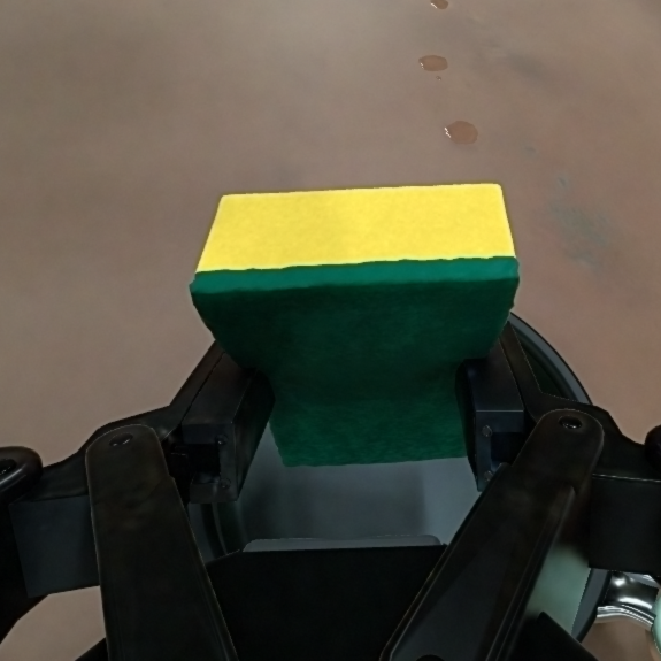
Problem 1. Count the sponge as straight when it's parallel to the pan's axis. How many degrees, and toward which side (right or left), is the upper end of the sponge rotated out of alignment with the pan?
11° to the left
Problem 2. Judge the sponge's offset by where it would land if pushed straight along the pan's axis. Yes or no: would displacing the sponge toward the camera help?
No
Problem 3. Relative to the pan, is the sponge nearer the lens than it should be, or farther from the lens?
Nearer
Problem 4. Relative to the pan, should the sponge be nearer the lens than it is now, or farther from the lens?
Farther
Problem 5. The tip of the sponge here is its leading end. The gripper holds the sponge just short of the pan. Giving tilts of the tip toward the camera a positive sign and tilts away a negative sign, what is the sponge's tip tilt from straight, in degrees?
-6°
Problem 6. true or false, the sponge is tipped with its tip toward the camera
false
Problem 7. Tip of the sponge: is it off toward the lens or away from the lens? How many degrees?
Away from the lens, 6°
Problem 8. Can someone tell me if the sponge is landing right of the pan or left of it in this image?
It's landing left of it.
